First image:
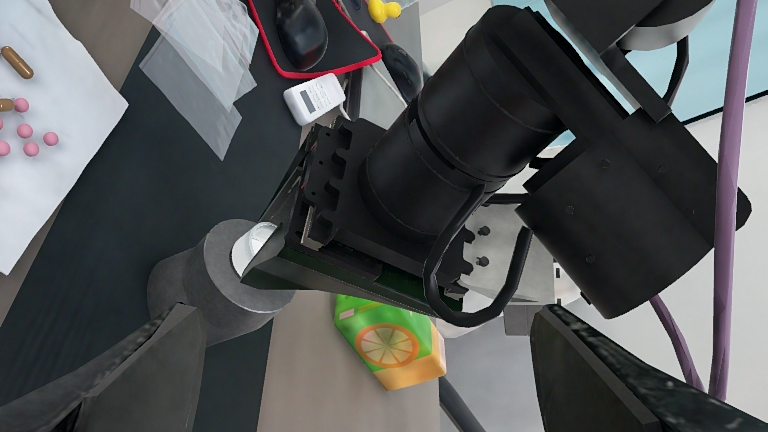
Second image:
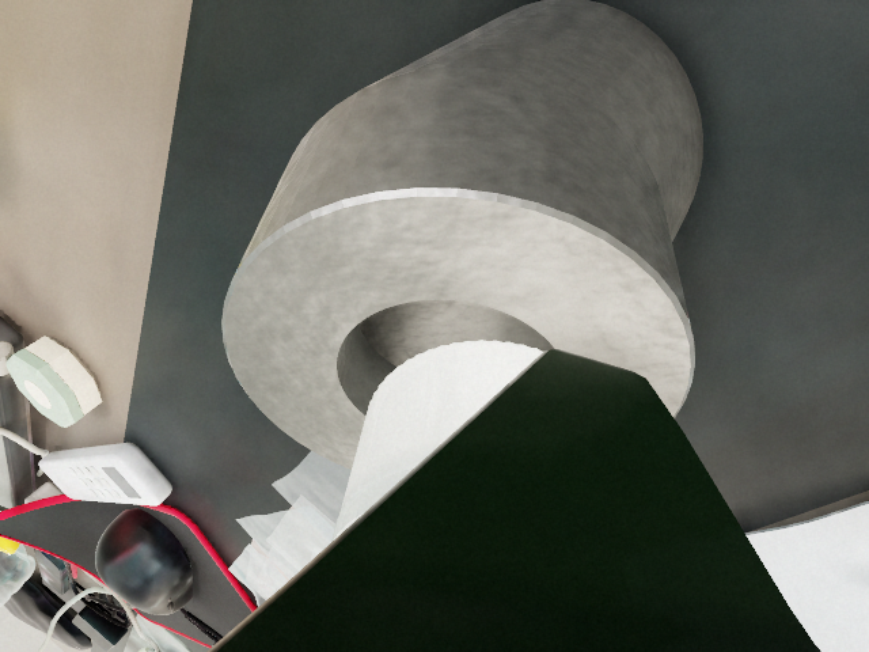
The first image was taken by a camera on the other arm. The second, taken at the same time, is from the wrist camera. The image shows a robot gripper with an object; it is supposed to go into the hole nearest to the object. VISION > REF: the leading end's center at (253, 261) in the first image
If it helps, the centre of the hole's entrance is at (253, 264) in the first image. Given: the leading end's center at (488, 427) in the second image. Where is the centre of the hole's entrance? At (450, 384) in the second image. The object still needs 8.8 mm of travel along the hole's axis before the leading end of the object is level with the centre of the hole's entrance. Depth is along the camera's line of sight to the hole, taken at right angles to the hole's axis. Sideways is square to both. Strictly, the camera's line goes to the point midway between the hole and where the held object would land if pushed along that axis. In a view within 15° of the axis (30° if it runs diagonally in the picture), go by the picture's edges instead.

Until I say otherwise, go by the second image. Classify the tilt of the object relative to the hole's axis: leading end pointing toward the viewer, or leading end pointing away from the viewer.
Away
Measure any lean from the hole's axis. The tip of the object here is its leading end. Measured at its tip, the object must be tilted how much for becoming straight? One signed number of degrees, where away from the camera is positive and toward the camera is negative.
-6°
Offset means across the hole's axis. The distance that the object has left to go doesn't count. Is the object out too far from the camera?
No
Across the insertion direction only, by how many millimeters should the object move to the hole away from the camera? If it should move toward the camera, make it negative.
+3.3 mm
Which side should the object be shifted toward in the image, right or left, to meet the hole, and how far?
Left, 5.6 mm
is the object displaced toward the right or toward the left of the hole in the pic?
toward the right
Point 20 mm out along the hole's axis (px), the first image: (270, 247)
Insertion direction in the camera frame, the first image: [-0.62, 0.52, 0.59]
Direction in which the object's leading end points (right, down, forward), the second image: [0.10, -0.65, 0.75]
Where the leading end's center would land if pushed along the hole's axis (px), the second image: (491, 373)
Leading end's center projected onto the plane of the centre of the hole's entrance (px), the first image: (246, 268)
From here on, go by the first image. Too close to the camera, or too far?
Too close.
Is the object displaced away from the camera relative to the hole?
No
